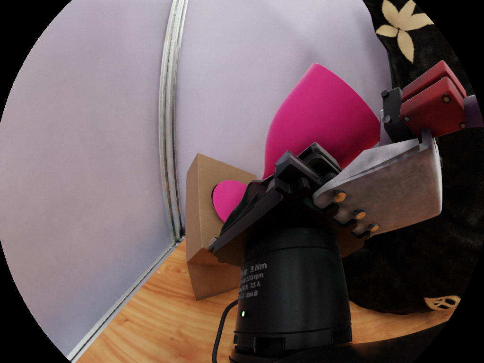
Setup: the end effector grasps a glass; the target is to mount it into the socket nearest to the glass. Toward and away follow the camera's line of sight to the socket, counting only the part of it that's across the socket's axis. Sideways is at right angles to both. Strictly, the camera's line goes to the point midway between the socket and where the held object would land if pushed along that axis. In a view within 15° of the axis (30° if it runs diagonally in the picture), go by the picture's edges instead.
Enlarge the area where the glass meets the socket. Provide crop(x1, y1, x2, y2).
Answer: crop(160, 30, 410, 280)
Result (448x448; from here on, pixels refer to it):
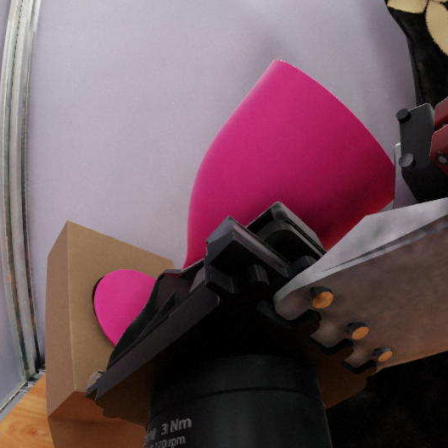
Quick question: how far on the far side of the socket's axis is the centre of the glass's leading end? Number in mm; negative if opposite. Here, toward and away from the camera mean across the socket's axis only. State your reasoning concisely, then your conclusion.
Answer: Leading end at [144, 315], socket at [142, 315]
Gap along the axis ≈ 6.0 mm
Pushed straight in, it lands at [139, 320]
Its miss has a component of 6.0 px towards the camera
Scale that way ≈ 0.87 px/mm
Offset = 6.0 / 0.87 = 6.9 mm
Answer: -6.9
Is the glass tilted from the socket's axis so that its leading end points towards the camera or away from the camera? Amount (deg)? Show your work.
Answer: If it were straight, the glass would be seen about 53° from end-on
It's seen about 47° from end-on
Its back end leans 53 - 47 = 6° towards the camera, so its leading end points away from the camera
Answer: away, 6 deg
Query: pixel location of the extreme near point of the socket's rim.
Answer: [115, 344]
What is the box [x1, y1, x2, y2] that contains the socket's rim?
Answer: [92, 273, 186, 365]
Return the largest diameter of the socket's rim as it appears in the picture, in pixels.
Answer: 112 px
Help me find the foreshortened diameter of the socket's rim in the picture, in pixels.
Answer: 69 px
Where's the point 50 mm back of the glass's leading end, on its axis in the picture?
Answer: [190, 272]
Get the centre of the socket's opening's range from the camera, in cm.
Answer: 22.0 cm
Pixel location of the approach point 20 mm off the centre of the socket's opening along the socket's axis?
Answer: [158, 298]
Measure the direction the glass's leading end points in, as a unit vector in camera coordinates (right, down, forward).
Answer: [-0.54, 0.59, 0.60]
